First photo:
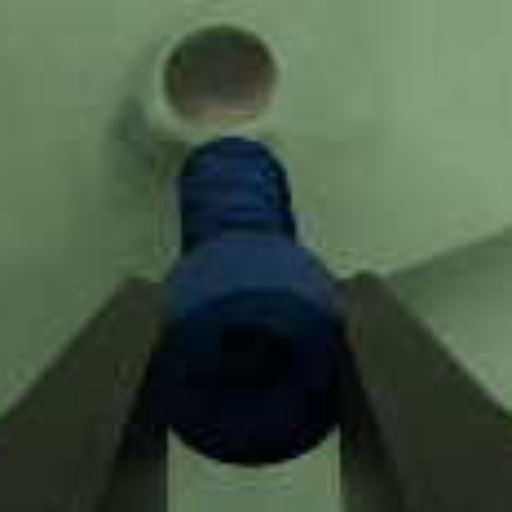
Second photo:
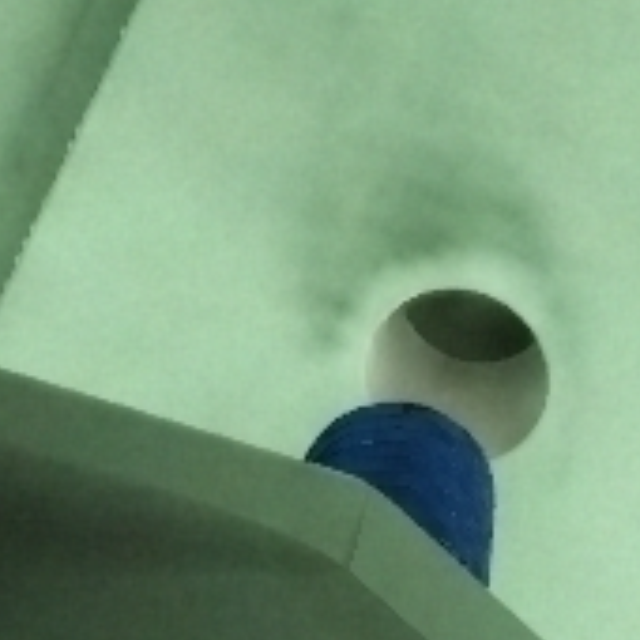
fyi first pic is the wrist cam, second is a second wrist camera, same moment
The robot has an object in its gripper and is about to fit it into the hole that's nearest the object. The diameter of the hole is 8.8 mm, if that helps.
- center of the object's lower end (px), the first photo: [233, 187]
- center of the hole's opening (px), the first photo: [220, 79]
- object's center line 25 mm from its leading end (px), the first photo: [251, 355]
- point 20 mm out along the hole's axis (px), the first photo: [238, 192]
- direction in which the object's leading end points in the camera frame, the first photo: [-0.04, -0.32, 0.95]
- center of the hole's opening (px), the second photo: [455, 378]
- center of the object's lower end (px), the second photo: [396, 492]
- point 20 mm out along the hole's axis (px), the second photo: [409, 570]
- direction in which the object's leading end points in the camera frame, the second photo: [0.12, -0.14, 0.98]
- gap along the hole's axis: 15.8 mm
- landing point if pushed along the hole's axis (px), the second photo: [435, 352]
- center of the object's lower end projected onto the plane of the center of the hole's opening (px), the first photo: [219, 98]
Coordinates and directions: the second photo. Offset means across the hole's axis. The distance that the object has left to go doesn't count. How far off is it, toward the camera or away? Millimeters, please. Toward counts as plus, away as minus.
+1.0 mm
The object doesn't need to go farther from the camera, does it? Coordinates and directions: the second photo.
Yes, it does.
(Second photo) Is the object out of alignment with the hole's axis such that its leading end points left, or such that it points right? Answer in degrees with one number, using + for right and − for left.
-2
